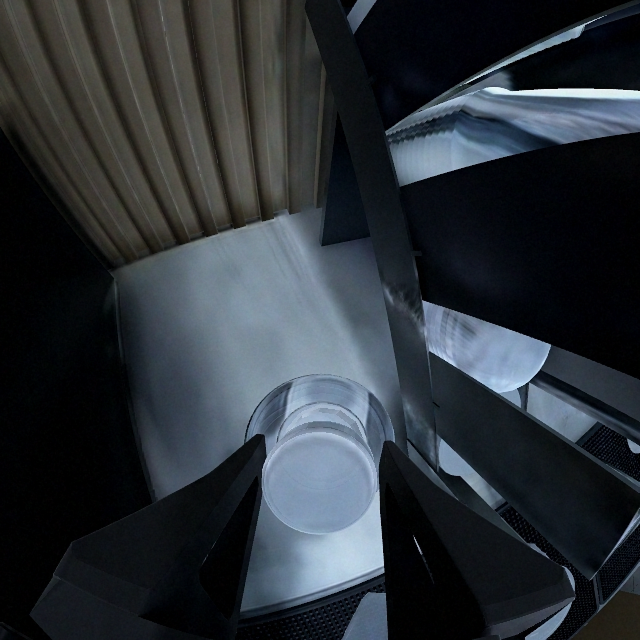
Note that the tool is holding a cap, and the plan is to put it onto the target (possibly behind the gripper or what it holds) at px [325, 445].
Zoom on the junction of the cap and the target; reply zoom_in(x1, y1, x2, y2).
zoom_in(170, 360, 420, 610)
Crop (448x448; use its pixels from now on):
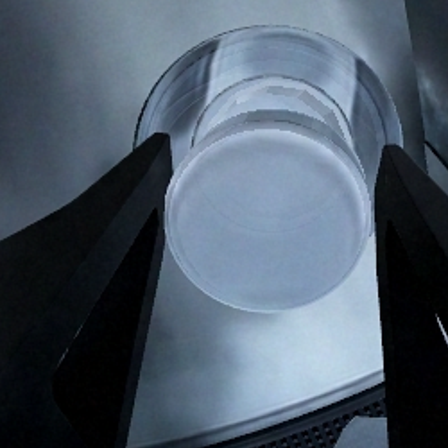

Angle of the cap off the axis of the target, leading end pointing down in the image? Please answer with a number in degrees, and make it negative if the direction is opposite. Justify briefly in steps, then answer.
Leading end at (271, 201)
20 mm back along its center line: (272, 222)
If it were straight, that would be at (278, 209)
The difference has a component of 13.2 px down in the image
At about 5.13 px/mm, that's 13.2 / 5.13 = 2.6 mm
Its back end leans asin(2.6 / 20) = 7° that way, so its leading end points up in the image
Final answer: -7

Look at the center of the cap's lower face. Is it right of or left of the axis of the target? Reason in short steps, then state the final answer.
Leading end at (271, 201), target at (278, 152)
Gap along the axis ≈ 10.4 mm
Pushed straight on, it lands at (268, 198)
Its miss has a component of 10.2 px left
Scale that way ≈ 4.19 px/mm
Offset = 10.2 / 4.19 = 2.4 mm
Final answer: Left

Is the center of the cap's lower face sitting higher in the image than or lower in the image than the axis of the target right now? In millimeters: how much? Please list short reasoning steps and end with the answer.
Leading end at (271, 201), target at (278, 152)
Gap along the axis ≈ 10.4 mm
Pushed straight on, it lands at (268, 198)
Its miss has a component of 45.7 px down in the image
Scale that way ≈ 4.07 px/mm
Offset = 45.7 / 4.07 = 11.2 mm
Final answer: Lower, 11.2 mm

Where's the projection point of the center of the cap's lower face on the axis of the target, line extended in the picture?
(282, 152)
